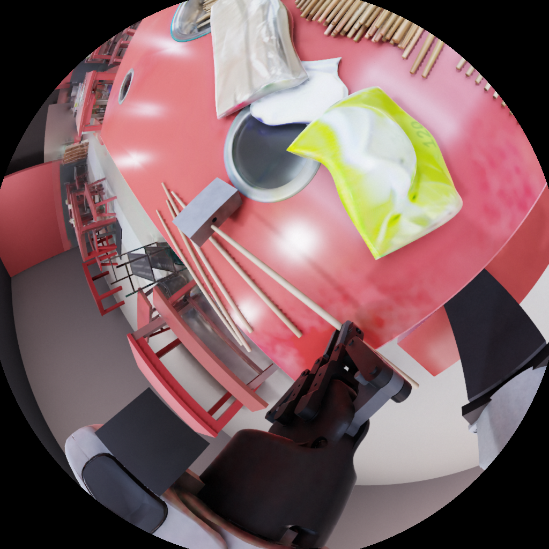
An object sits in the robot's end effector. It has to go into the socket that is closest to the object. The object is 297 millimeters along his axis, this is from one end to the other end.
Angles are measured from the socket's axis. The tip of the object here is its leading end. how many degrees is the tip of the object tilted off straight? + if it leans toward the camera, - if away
+6°
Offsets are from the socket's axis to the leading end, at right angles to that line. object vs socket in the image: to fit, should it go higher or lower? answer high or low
high
